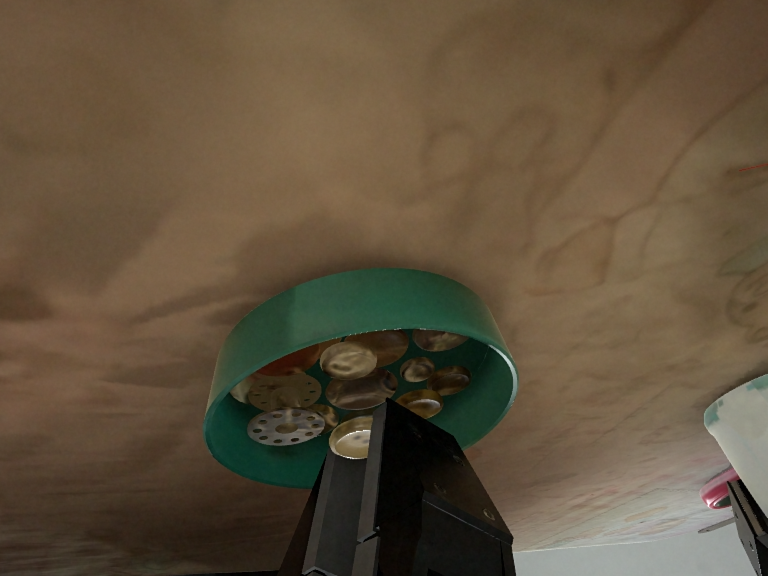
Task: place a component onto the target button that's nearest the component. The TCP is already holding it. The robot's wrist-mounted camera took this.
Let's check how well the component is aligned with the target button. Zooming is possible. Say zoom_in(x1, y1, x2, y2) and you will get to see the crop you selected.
zoom_in(270, 340, 420, 490)
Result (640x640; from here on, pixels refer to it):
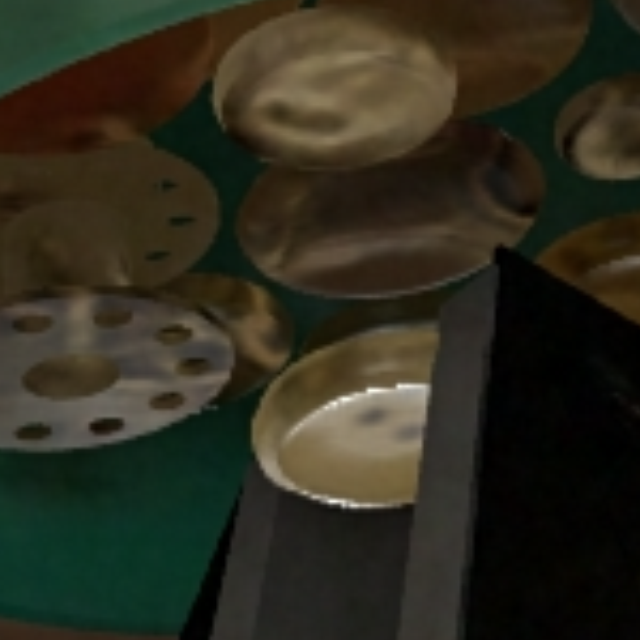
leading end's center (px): [392, 392]

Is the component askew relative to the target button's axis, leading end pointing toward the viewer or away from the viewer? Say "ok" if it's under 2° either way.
away

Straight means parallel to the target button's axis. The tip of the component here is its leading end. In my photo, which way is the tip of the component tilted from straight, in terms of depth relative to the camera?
Away from the camera

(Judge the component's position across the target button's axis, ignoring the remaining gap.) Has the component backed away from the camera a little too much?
Yes
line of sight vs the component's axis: 61°

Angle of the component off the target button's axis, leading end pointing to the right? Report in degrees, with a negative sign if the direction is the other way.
4

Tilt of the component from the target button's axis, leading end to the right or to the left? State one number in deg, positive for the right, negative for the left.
4
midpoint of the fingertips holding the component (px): [513, 463]
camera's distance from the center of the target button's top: 14.0 cm
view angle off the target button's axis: 60°
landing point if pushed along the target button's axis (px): [374, 267]
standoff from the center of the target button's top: 10 mm
